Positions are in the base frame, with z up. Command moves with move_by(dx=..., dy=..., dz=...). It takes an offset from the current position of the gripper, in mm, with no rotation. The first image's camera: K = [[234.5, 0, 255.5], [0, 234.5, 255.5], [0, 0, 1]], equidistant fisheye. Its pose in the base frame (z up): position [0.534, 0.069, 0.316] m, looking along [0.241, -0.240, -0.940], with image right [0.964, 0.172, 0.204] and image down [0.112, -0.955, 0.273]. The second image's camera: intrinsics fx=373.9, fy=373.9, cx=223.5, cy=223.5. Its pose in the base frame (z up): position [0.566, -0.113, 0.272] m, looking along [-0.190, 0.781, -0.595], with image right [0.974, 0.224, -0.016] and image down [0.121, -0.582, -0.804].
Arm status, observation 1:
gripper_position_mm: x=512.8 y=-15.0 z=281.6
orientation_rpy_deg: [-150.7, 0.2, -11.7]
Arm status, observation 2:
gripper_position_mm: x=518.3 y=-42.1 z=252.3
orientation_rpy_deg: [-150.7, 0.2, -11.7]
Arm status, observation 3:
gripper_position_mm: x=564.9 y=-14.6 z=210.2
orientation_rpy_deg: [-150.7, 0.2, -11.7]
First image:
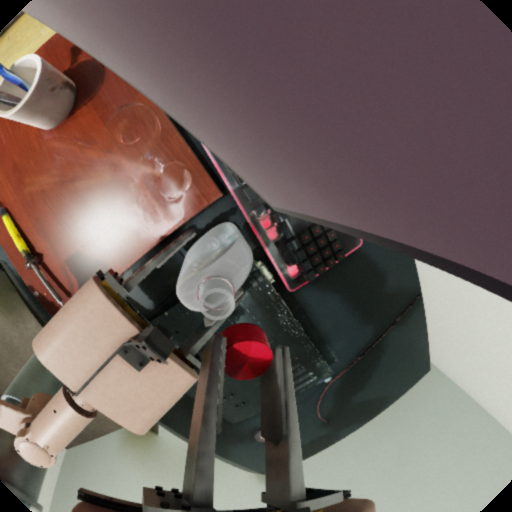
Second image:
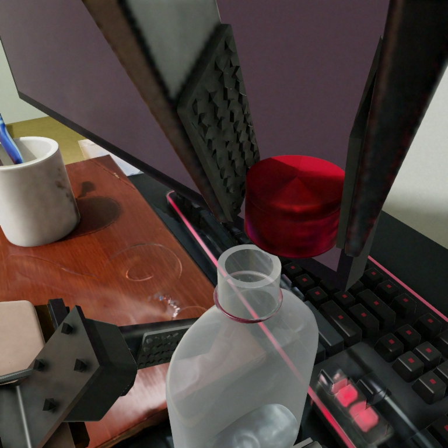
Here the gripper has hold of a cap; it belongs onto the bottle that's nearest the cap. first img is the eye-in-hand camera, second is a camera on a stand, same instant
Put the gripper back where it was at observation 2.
move_by(dx=-46.6, dy=-27.5, dz=42.1)

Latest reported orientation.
[-150.7, 0.2, -11.7]

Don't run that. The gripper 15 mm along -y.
move_by(dx=0.0, dy=-15.0, dz=0.0)
